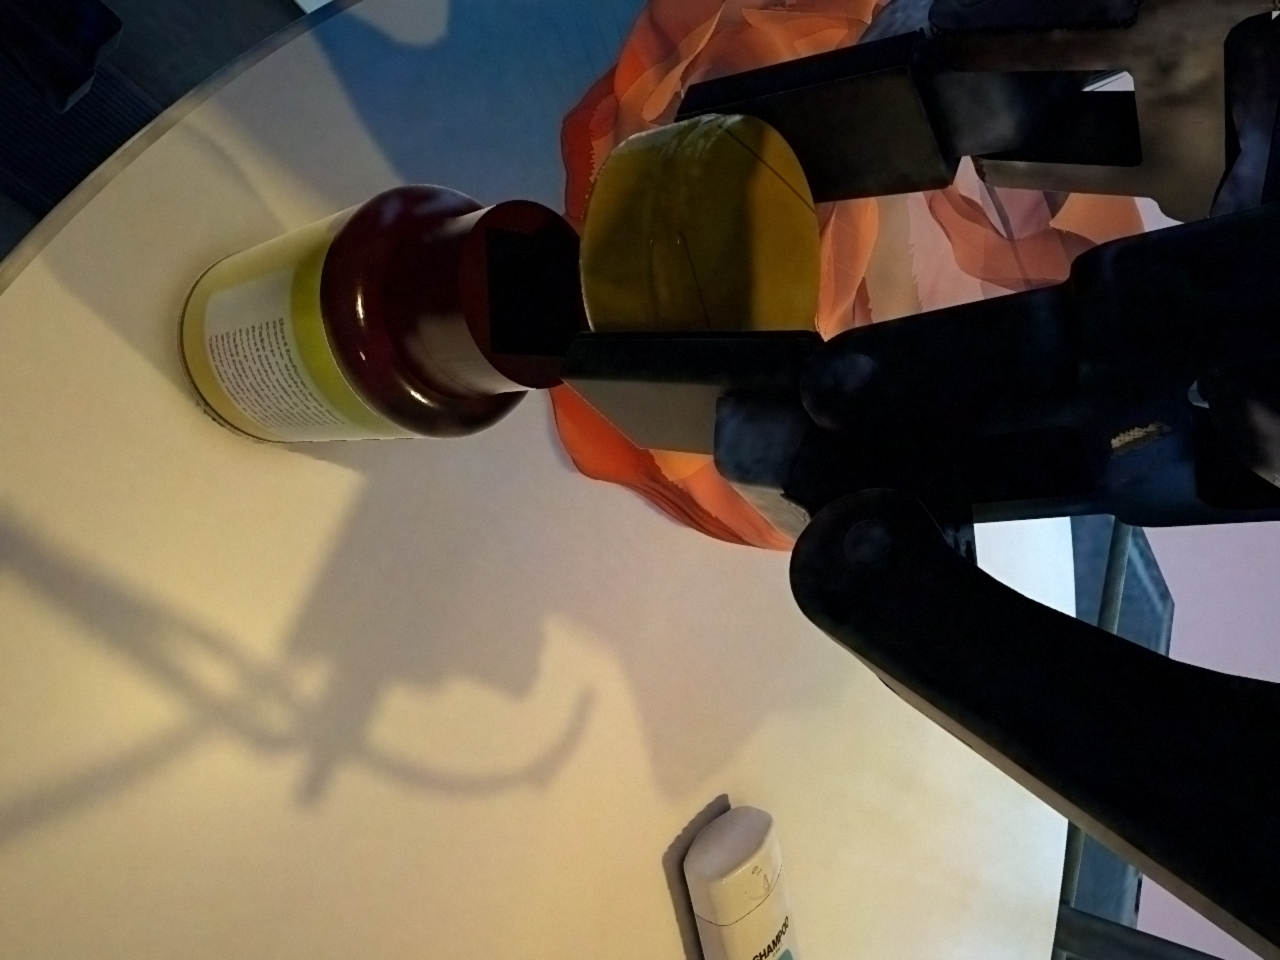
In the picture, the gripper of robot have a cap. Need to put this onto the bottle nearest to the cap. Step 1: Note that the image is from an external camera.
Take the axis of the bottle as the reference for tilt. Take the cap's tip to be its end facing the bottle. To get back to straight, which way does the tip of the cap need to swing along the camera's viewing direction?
Away from the camera
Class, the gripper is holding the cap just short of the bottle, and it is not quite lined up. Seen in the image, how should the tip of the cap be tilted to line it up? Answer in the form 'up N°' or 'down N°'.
down 5°
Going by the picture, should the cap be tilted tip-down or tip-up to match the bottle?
tip-down
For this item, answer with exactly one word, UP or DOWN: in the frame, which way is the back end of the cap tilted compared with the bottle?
DOWN
